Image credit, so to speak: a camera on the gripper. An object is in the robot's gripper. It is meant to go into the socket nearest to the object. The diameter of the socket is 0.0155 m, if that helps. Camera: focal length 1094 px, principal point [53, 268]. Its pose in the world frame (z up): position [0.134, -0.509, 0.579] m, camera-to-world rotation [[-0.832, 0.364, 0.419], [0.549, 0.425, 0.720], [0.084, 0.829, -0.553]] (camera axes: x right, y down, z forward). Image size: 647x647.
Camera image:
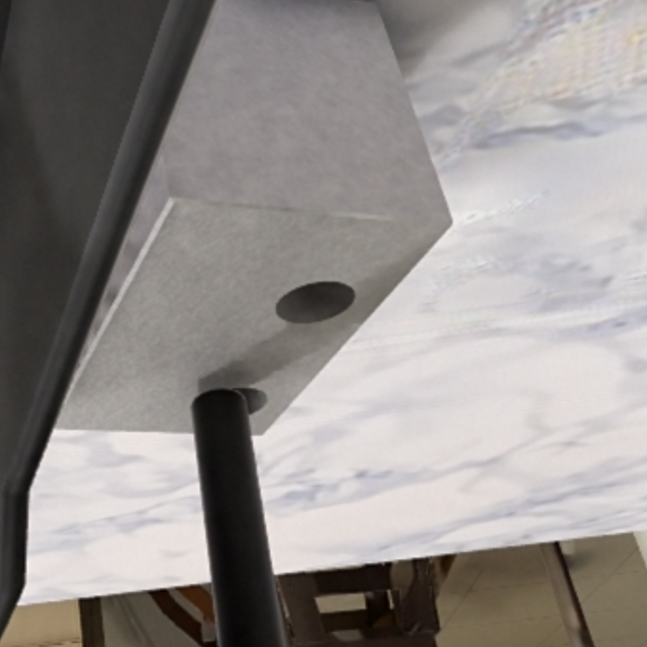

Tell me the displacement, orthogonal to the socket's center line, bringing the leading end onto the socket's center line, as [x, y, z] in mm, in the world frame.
[0.8, 11.1, 0.0]

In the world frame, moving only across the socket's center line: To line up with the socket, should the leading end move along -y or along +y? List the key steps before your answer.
Move right ≈ 3.3 mm, along [-0.93, 0.36, 0.00]
Move farther from the camera ≈ 10.7 mm, along [0.36, 0.93, 0.00]
y: 3.3 × 0.36 + 10.7 × 0.93 = 11.1 mm
Answer: +y

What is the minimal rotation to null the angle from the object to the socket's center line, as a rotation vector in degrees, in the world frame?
[-8, 1, 0]

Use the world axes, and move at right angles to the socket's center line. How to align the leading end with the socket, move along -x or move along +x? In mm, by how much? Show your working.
Move right ≈ 3.3 mm, along [-0.93, 0.36, 0.00]
Move farther from the camera ≈ 10.7 mm, along [0.36, 0.93, 0.00]
x: 3.3 × -0.93 + 10.7 × 0.36 = 0.8 mm
Answer: 0.8 mm +x

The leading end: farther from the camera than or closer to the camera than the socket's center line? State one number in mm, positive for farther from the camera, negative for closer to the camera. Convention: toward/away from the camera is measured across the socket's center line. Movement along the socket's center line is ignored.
-10.7

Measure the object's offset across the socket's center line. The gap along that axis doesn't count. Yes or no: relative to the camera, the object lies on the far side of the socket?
No

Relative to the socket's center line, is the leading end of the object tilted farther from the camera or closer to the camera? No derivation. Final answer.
farther

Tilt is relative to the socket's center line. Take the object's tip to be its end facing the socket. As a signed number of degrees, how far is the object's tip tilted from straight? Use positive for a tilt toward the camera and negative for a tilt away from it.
-7°

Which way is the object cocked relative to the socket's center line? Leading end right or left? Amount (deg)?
2° right

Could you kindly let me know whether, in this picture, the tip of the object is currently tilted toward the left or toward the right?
The tip is tilted toward the right.

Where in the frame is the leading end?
[217, 402]

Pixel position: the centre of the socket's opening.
[233, 403]

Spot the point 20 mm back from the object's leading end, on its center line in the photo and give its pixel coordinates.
[229, 485]

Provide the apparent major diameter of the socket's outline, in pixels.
70

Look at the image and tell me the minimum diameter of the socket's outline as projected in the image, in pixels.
30

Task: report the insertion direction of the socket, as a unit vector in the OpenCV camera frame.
[-0.08, -0.83, 0.55]

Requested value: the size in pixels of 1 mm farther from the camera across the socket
1.9

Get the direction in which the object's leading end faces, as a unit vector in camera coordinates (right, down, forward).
[-0.02, -0.76, 0.65]

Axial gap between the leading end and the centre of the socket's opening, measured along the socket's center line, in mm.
4.2 mm

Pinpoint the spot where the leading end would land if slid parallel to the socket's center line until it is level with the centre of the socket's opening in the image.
[214, 385]

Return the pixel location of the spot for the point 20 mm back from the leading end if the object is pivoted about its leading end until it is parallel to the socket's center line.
[234, 490]

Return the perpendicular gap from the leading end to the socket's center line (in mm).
11.2

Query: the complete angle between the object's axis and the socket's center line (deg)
8
